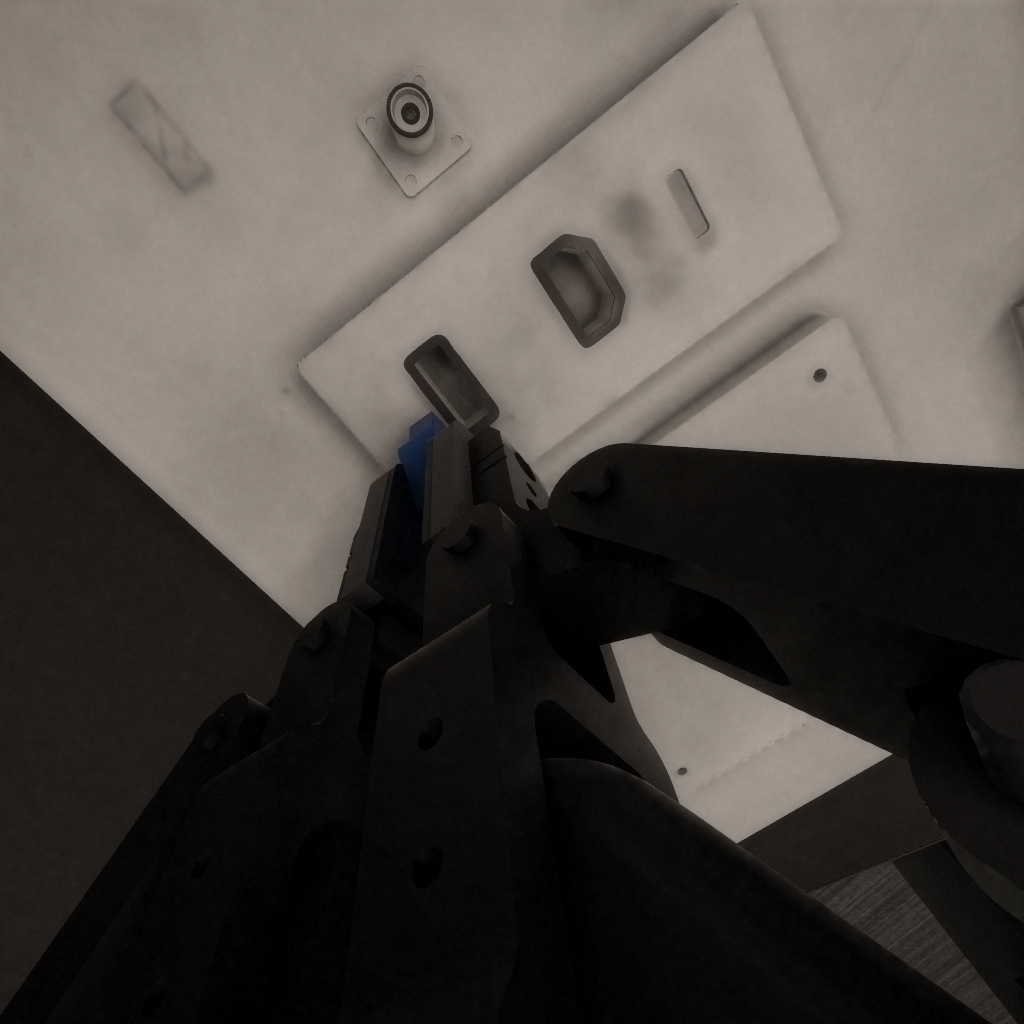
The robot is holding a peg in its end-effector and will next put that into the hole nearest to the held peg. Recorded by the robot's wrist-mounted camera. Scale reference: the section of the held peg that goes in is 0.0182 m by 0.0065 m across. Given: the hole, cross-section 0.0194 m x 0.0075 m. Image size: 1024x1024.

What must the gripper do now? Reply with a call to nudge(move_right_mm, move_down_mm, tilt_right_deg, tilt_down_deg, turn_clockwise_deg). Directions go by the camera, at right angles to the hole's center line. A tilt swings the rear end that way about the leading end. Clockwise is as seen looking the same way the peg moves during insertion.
nudge(1.9, -12.1, -2, -15, 1)
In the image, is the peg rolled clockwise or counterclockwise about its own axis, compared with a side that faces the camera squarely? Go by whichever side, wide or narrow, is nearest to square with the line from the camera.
Counterclockwise
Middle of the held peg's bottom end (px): (446, 446)
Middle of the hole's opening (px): (452, 389)
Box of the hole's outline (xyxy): [412, 344, 490, 431]
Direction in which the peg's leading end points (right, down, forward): [-0.14, -0.59, 0.79]
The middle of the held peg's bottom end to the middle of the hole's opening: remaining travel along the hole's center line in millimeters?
Unclear when looking along the axis: roughly 0 to 12 mm. A side view would help.
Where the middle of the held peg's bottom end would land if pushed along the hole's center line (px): (446, 440)
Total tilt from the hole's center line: 15 deg
